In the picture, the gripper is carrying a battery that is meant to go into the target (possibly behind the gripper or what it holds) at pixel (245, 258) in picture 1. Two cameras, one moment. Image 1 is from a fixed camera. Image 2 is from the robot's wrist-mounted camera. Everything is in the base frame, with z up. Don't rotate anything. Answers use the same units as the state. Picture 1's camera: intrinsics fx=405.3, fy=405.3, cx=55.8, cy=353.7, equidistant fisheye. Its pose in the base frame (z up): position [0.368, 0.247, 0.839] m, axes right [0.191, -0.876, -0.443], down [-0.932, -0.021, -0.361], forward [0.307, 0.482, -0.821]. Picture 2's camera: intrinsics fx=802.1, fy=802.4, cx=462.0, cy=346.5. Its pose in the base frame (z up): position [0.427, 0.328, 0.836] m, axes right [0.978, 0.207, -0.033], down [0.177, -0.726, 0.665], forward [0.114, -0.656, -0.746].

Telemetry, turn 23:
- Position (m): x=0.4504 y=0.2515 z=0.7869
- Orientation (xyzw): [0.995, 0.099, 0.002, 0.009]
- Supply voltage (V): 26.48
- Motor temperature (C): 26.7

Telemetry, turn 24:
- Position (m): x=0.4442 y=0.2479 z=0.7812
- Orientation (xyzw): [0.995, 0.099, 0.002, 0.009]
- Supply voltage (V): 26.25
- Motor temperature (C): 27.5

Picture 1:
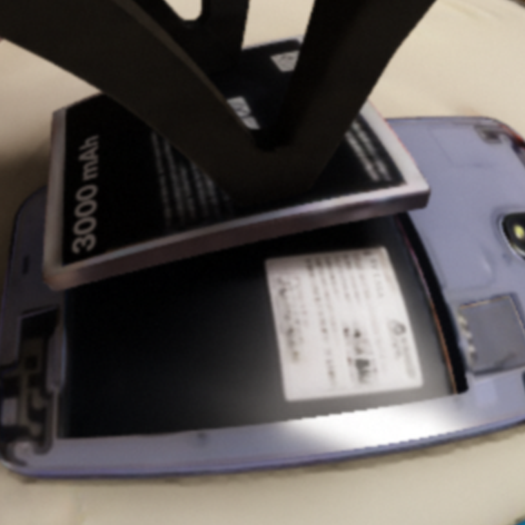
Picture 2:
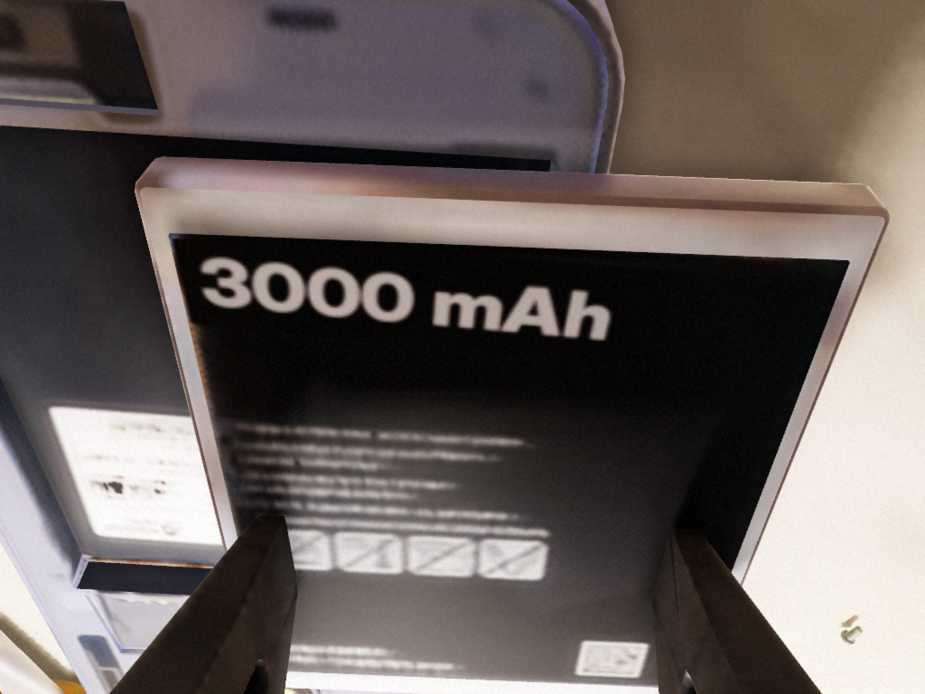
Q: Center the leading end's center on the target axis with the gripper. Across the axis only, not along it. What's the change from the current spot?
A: x=-0.0289 y=-0.0061 z=0.0000
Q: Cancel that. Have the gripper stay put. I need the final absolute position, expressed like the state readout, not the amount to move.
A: x=0.4442 y=0.2479 z=0.7812
